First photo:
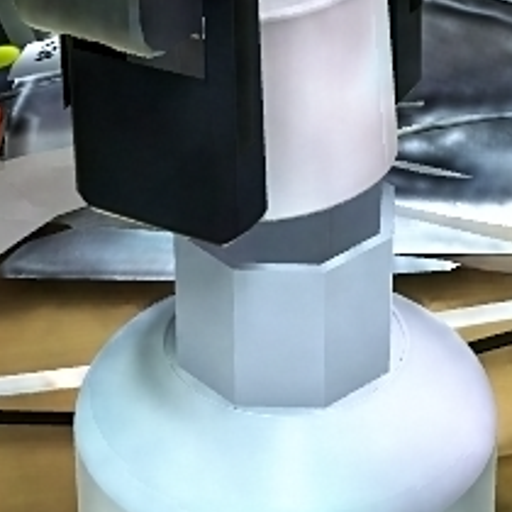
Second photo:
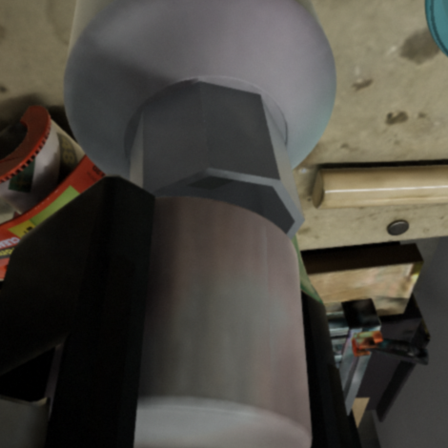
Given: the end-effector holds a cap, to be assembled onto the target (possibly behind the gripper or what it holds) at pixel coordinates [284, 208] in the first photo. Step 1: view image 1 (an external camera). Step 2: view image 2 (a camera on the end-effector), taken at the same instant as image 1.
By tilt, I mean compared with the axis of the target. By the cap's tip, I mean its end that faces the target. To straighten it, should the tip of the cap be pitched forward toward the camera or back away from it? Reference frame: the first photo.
The tip should be pitched back away from the camera.
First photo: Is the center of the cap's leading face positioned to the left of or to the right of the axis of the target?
left
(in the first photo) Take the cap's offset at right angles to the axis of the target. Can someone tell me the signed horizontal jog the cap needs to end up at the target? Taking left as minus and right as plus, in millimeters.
+2.8 mm
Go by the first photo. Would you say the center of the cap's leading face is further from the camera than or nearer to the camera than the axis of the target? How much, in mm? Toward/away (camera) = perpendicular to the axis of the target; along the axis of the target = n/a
4.1 mm further
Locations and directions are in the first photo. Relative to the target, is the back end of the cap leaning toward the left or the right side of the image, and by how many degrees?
Toward the left side, 4 degrees
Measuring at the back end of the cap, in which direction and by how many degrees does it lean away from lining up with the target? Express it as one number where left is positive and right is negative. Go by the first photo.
+4°
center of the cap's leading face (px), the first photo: (260, 157)
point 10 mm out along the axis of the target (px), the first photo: (284, 136)
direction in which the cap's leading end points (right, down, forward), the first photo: [0.08, 0.89, 0.46]
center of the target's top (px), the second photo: (216, 230)
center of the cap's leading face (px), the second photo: (188, 263)
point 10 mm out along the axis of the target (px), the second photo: (223, 287)
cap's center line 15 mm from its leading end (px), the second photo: (180, 362)
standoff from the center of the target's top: 4.4 mm
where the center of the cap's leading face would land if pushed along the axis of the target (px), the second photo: (186, 239)
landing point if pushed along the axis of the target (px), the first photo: (260, 188)
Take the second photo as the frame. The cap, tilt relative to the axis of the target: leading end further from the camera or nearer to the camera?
nearer
